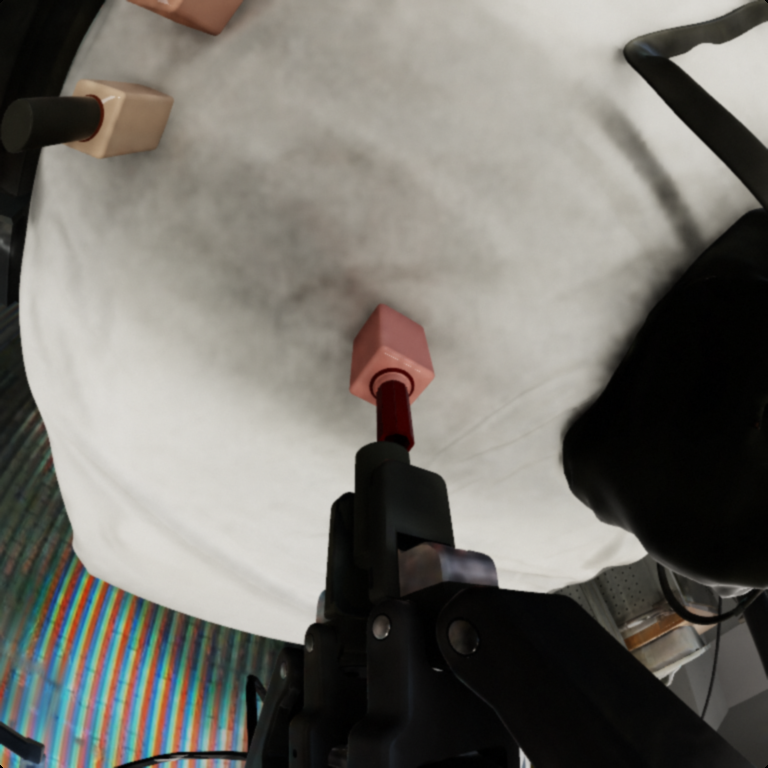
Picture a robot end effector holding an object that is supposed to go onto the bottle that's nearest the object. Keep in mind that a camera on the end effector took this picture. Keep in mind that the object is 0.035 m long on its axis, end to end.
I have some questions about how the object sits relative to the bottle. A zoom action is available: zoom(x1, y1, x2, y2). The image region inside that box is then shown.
zoom(310, 390, 420, 500)
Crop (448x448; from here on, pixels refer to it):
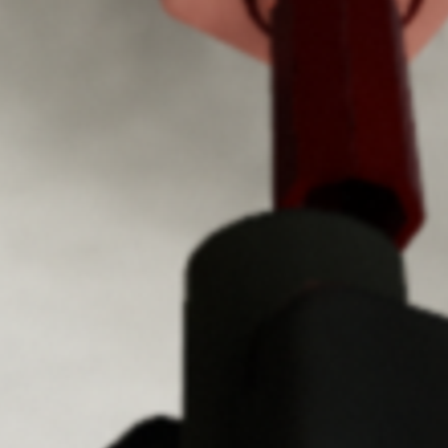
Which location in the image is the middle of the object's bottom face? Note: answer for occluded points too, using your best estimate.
[294, 276]
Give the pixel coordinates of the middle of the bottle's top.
[349, 219]
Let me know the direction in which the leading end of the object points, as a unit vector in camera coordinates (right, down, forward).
[-0.03, -0.66, 0.75]
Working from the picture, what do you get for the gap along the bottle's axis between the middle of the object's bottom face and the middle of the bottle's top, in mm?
10.0 mm
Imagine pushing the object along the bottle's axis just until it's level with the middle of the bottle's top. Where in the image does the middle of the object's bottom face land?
[292, 185]
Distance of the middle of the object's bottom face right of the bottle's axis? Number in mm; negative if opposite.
-4.6
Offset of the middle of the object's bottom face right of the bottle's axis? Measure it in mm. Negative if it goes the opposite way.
-4.6
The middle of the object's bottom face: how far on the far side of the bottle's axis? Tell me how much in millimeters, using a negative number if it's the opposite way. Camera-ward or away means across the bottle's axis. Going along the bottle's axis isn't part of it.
-4.2
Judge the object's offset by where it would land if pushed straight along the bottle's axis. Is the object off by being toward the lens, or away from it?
Toward the lens, 4.2 mm.
